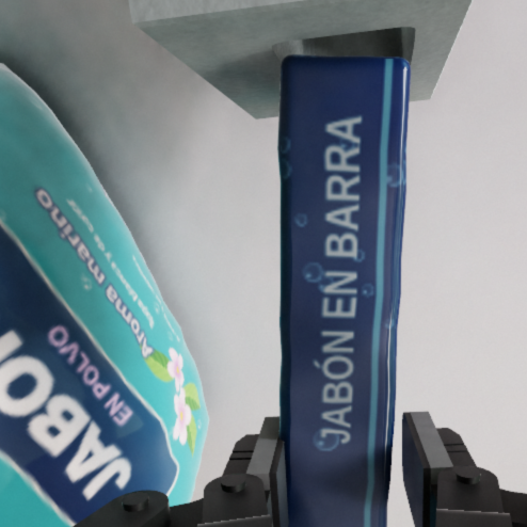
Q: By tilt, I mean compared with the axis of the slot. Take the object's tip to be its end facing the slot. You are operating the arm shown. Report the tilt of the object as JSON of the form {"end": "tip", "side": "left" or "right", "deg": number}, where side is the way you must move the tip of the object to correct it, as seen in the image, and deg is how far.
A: {"end": "tip", "side": "left", "deg": 7}
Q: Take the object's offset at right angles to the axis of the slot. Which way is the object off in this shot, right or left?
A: It's off to the left.
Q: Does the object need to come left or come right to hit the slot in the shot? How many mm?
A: Right, 1.9 mm
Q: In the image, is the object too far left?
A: Yes
